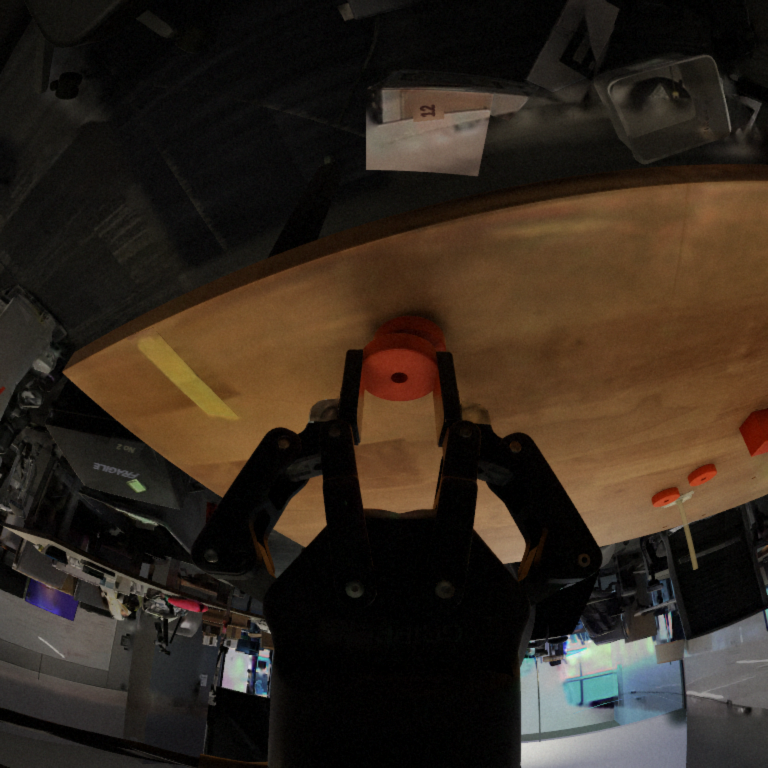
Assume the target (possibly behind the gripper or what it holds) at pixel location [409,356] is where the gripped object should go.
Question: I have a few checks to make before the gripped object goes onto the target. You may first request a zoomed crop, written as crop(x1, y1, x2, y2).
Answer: crop(290, 240, 480, 430)
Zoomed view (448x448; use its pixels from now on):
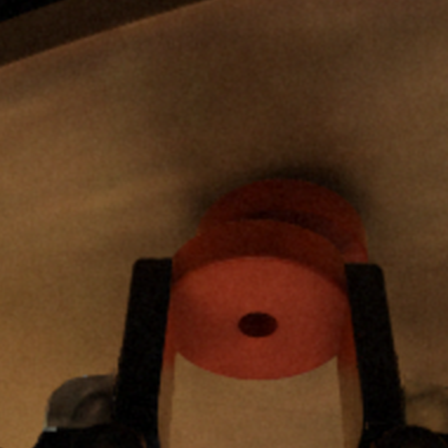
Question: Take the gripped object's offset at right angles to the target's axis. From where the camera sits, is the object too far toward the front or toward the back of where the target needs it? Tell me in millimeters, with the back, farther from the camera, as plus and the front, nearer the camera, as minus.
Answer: -7.2 mm
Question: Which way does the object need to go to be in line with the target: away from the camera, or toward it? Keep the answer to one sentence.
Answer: It needs to go away from the camera.
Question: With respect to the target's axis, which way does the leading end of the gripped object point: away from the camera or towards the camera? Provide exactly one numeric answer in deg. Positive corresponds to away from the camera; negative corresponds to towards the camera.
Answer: -1
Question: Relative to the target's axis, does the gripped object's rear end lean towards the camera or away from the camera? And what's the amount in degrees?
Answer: away, 1°
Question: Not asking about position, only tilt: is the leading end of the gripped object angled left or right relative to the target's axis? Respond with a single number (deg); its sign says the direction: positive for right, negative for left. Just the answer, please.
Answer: 0
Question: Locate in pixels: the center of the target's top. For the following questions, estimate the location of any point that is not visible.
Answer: (281,275)
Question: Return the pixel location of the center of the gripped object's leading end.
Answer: (258,284)
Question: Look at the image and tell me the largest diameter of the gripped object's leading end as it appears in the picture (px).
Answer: 188 px
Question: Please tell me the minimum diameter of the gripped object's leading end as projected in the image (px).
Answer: 127 px
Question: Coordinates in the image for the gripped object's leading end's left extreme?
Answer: (164,285)
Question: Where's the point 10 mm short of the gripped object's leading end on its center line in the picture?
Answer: (258,324)
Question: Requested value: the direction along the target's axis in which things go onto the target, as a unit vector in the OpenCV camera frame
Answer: [0.03, -0.77, 0.64]
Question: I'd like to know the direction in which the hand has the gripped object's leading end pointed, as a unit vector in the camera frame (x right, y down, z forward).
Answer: [0.03, -0.78, 0.62]
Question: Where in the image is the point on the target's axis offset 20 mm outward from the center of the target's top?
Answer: (282,349)
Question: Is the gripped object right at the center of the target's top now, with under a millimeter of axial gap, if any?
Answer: no
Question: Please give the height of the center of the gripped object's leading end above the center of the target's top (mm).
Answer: 9.6 mm
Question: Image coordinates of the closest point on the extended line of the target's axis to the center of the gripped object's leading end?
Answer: (281,309)
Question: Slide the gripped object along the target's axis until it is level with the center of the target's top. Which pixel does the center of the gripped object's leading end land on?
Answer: (258,250)
